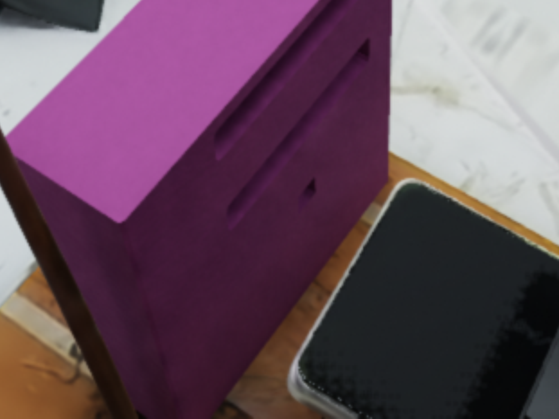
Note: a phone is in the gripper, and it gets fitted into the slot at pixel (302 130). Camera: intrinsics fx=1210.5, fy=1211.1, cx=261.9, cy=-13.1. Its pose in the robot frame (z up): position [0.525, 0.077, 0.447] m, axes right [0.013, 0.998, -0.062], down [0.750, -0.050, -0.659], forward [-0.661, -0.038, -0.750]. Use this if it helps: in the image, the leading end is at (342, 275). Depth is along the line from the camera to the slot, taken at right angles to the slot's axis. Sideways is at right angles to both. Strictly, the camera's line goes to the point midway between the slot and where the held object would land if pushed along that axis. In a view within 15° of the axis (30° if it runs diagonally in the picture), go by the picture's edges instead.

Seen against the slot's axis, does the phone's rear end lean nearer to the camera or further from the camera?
further
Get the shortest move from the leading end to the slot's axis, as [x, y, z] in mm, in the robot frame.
[-23.5, 17.7, 10.5]
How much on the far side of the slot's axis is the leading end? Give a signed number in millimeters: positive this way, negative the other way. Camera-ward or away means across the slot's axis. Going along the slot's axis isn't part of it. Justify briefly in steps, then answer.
Leading end at (342, 275), slot at (302, 130)
Gap along the axis ≈ 34.6 mm
Pushed straight in, it lands at (248, 217)
Its miss has a component of 4.0 px nearer to the camera
Scale that way ≈ 1.15 px/mm
Offset = 4.0 / 1.15 = 3.5 mm
=> -3.5
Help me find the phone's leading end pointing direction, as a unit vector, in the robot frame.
[-0.50, -0.85, 0.17]
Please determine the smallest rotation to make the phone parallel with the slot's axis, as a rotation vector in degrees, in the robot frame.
[8, -6, -6]
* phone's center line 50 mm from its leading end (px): (498, 364)
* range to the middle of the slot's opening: 37.8 cm
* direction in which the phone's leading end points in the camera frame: [-0.86, -0.45, 0.24]
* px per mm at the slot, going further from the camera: 1.1
